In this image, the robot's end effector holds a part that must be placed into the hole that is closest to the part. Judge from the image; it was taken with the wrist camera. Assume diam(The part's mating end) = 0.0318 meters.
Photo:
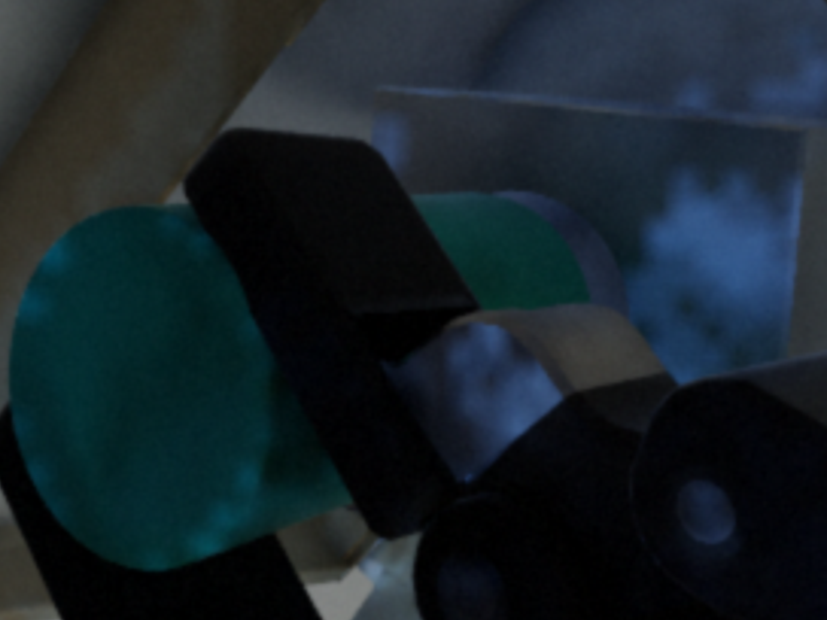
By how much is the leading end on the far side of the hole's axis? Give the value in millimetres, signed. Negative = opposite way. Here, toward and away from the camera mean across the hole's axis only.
0
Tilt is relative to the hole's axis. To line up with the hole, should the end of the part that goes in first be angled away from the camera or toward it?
toward
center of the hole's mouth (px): (520, 312)
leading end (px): (482, 315)
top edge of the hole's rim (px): (495, 191)
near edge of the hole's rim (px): (627, 290)
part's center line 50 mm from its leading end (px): (207, 374)
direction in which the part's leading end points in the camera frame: [0.47, 0.02, 0.88]
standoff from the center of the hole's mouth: 8 mm
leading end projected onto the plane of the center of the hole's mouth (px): (516, 307)
